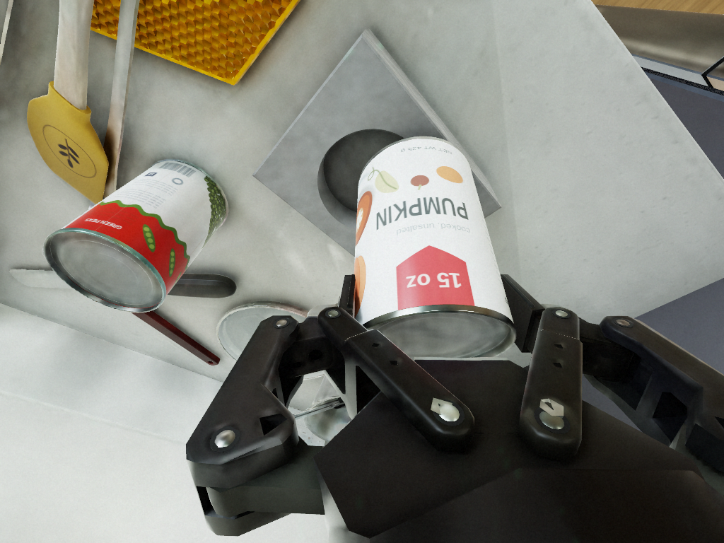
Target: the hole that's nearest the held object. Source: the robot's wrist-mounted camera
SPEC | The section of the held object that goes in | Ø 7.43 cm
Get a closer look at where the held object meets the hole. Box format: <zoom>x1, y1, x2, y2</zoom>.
<zoom>240, 0, 640, 400</zoom>
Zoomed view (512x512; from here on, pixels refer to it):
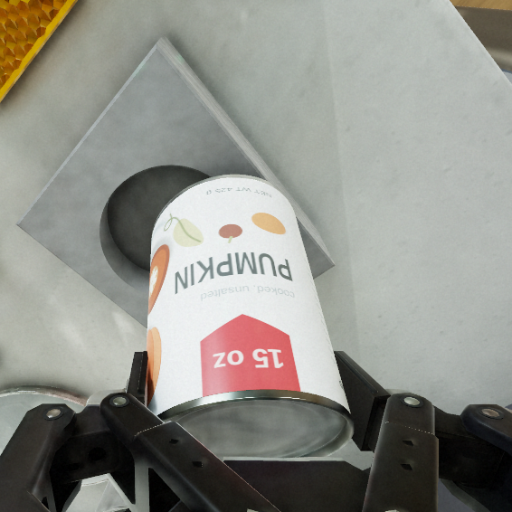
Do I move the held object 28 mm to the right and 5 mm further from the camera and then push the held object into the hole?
No. That move goes the wrong way. Swing the held object's rear end 2.4° to the left and 13.4° nearer to the camera, pivoting on its leading end. Shift the held object 28 mm to the left and 5 mm further from the camera. Then guide it straight in.
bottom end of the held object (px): (221, 238)
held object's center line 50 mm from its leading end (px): (230, 312)
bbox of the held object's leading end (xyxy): [151, 172, 295, 287]
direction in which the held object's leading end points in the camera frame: [0.02, -0.82, 0.57]
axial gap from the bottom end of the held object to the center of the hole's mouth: 11 mm
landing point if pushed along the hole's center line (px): (220, 229)
